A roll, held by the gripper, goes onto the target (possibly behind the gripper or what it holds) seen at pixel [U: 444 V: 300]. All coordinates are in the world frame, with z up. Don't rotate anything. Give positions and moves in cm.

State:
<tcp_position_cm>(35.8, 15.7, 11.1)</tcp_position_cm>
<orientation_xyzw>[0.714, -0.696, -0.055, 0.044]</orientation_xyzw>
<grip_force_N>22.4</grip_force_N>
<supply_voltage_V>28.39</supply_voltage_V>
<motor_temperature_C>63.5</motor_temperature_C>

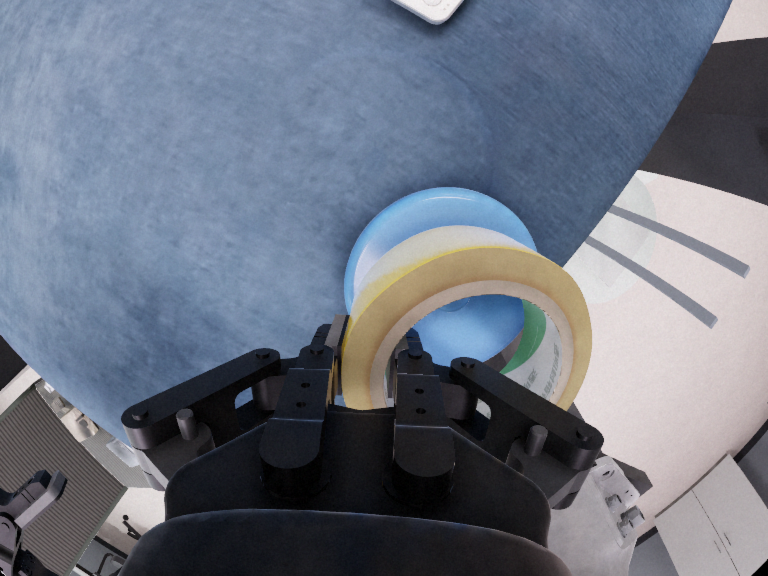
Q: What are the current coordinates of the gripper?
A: (35.8, 15.7, 11.1)

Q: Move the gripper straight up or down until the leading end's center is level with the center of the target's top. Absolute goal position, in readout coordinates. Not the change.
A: (35.8, 15.7, 10.5)

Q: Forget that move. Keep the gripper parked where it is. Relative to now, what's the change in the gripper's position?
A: (0.0, 0.0, 0.0)
